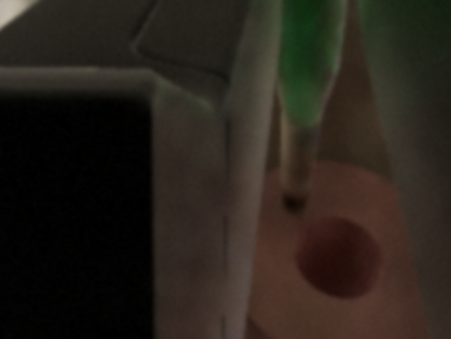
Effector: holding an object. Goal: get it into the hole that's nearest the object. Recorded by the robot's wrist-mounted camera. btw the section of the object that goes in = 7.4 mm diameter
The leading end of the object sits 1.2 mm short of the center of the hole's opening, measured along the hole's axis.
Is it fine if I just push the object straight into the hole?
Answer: Not yet. Swing the object's rear end 7 degrees to the right and 2 degrees further from the camera, pivoting on its leading end. Move the object 6.2 mm to the right and 3.7 mm nearer to the camera. Then slide it straight in.
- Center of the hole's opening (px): (338, 256)
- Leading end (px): (294, 204)
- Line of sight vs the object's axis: 38 degrees
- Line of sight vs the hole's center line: 38 degrees
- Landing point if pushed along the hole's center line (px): (292, 211)
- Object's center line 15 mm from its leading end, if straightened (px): (318, 111)
